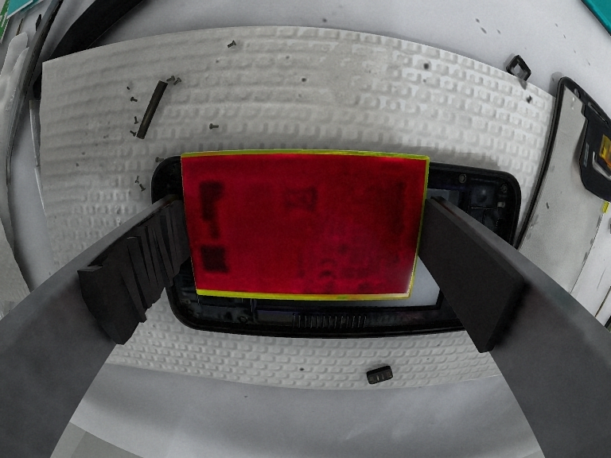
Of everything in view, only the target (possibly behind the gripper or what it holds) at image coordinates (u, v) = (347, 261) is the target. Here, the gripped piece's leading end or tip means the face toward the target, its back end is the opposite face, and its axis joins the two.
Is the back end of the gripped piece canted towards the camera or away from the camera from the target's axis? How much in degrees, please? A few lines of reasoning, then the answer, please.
Leading end at [303, 227]
10 mm back along its center line: [303, 238]
If it were straight, that would be at [303, 238]
The difference has a component of 0.1 px towards the camera
At about 3.3 px/mm, that's 0.1 / 3.3 = 0.0 mm
Its back end leans asin(0.0 / 10) = 0° that way
Answer: 0°
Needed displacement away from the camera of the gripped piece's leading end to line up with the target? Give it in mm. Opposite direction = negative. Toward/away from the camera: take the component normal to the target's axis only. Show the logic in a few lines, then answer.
Leading end at [303, 227], target at [347, 261]
Gap along the axis ≈ 1.5 mm
Pushed straight in, it lands at [303, 226]
Its miss has a component of 41.3 px towards the camera
Scale that way ≈ 2.8 px/mm
Offset = 41.3 / 2.8 = 14.8 mm
Answer: 14.8
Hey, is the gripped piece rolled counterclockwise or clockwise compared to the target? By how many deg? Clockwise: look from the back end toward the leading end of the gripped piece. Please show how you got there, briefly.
Across its leading end, its midline runs from [191, 226] to [417, 229]
Matched to the target, that would run from [191, 224] to [417, 230]
So it's rolled about 1° counterclockwise
Answer: counterclockwise, 1°
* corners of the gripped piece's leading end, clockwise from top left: [185, 152], [425, 155], [407, 293], [200, 289]
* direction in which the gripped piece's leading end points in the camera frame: [0.01, -0.31, 0.95]
